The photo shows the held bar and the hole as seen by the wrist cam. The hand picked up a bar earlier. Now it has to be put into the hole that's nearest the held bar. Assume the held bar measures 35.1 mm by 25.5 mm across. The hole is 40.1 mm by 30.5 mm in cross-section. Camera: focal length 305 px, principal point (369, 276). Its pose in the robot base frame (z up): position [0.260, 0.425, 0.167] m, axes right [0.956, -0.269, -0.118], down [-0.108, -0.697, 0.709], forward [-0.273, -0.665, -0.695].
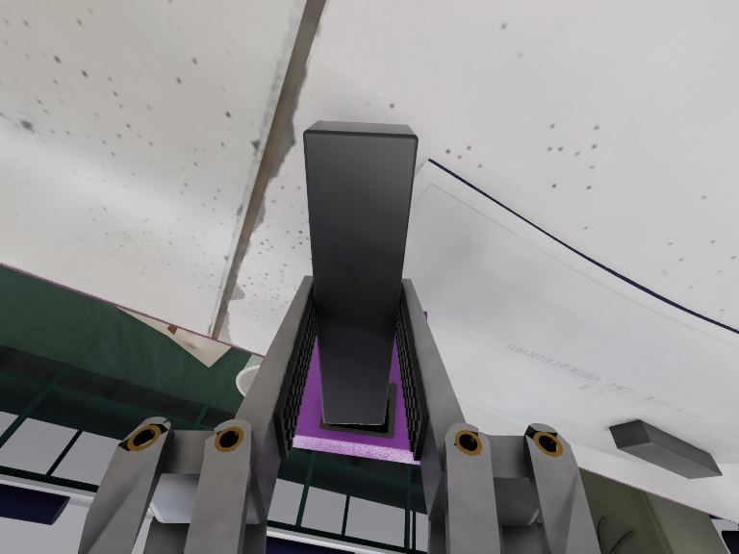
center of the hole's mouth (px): (360, 405)
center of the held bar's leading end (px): (354, 404)
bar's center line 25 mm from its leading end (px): (355, 377)
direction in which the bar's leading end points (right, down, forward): [-0.04, 0.84, 0.55]
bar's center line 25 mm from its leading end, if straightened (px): (354, 386)
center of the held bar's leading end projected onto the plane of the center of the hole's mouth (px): (354, 416)
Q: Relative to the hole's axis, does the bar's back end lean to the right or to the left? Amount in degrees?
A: 1 degree right
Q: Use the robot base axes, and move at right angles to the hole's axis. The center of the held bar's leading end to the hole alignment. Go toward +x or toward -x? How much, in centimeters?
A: 0.2 cm +x
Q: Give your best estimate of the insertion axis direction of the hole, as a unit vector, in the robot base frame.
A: [-0.30, -0.96, 0.00]
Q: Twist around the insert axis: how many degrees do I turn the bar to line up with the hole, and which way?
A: 6°, clockwise
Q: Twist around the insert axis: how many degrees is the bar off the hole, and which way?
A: 6°, counterclockwise
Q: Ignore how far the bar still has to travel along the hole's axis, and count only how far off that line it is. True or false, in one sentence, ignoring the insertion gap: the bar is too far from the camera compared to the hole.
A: False, it is not too far from the camera.
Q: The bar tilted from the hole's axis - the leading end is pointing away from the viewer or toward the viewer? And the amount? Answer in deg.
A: 12 degrees toward
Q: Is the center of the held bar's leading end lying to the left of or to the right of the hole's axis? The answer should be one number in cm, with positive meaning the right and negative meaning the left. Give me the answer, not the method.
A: -0.3
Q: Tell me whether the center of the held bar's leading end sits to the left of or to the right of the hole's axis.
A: left
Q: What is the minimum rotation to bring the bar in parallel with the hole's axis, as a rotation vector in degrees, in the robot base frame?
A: [12, -4, 0]
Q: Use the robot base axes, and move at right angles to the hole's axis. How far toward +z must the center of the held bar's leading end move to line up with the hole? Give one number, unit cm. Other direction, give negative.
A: -0.7
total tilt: 13 degrees
